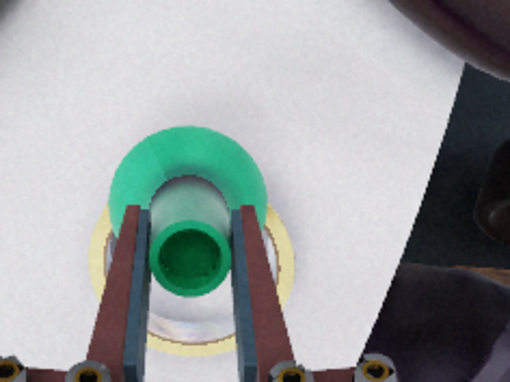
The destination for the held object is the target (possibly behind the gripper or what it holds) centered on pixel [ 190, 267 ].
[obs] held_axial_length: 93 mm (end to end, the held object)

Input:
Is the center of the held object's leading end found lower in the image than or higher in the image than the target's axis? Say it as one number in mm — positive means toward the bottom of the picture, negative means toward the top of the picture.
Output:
-32.2
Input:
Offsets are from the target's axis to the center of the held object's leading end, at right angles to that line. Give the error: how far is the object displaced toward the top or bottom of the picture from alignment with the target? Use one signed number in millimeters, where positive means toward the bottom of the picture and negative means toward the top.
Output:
-32.2 mm
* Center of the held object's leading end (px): (188, 204)
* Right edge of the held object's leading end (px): (267, 203)
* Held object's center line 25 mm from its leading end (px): (188, 215)
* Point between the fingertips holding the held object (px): (190, 235)
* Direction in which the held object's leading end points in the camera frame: [-0.08, 0.07, 0.99]
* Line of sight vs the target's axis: 17°
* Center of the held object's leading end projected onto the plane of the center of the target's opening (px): (189, 200)
